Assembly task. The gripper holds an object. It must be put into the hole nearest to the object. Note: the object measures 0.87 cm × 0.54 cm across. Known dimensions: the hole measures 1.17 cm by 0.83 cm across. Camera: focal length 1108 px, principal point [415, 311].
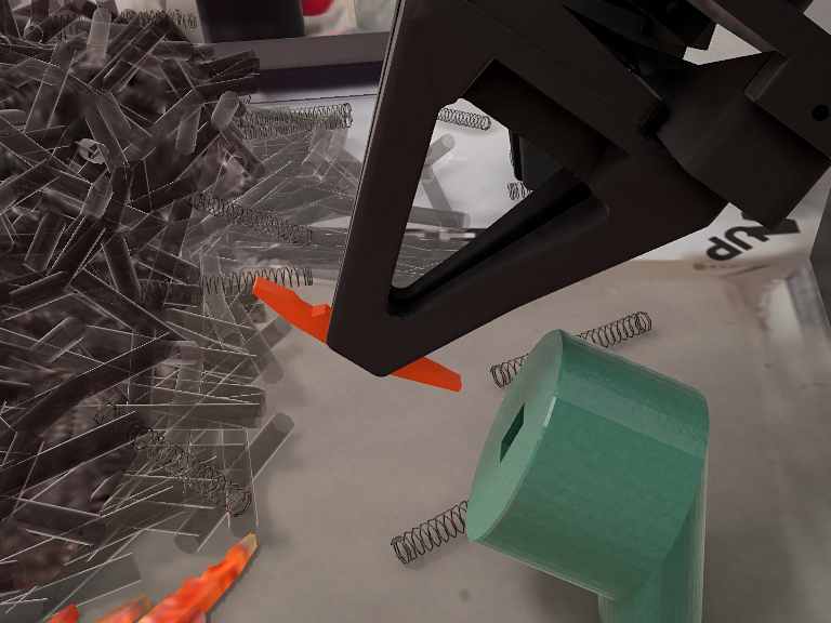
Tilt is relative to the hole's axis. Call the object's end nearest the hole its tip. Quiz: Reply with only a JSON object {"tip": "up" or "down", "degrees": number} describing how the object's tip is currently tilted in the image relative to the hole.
{"tip": "down", "degrees": 4}

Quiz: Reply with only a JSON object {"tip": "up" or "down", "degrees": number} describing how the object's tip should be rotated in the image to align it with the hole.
{"tip": "up", "degrees": 4}

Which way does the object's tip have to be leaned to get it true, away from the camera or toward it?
Toward

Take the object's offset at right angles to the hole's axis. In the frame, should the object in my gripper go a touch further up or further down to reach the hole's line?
down
